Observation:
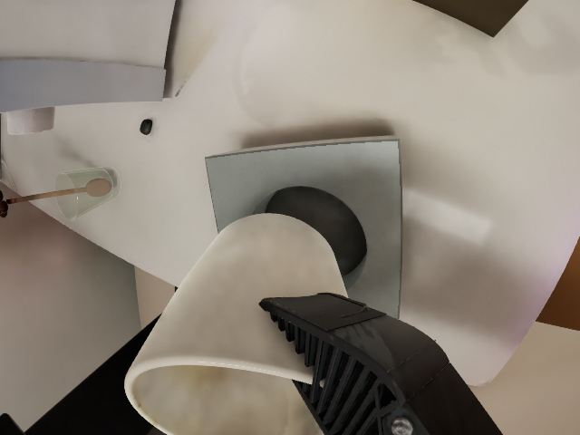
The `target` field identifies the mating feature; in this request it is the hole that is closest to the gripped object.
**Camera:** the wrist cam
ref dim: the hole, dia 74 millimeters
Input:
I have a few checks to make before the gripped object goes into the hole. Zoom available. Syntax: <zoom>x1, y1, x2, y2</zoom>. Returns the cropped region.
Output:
<zoom>0, 75, 360, 435</zoom>
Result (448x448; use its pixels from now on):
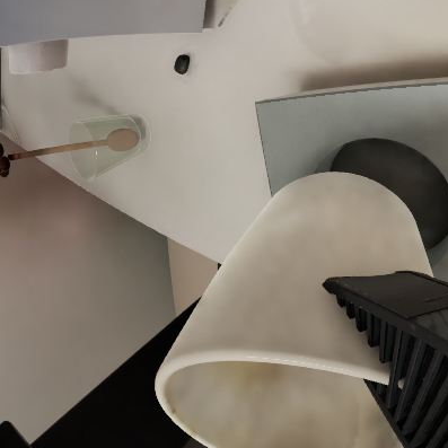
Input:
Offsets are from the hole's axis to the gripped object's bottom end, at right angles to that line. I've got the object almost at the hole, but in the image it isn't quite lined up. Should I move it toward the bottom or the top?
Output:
top
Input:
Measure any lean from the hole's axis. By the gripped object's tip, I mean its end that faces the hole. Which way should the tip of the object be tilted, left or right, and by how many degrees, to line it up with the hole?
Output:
Right, 15 degrees
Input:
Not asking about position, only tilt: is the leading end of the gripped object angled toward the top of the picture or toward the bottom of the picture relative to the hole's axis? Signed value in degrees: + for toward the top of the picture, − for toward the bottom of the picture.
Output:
+9
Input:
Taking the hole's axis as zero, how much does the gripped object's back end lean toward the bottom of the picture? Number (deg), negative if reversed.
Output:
+9
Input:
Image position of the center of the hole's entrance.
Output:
(378, 215)
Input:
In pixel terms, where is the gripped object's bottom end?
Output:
(339, 238)
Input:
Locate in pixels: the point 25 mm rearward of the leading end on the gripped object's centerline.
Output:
(332, 277)
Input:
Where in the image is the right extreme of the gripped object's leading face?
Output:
(415, 237)
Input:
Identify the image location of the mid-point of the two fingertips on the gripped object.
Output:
(286, 316)
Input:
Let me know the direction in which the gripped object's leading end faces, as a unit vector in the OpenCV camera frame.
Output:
[0.05, -0.46, 0.89]
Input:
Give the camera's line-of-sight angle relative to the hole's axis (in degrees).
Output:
29
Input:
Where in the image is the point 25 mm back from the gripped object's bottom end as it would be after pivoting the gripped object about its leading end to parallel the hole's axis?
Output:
(315, 267)
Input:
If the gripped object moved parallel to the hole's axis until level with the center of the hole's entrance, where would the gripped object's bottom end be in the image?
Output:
(356, 217)
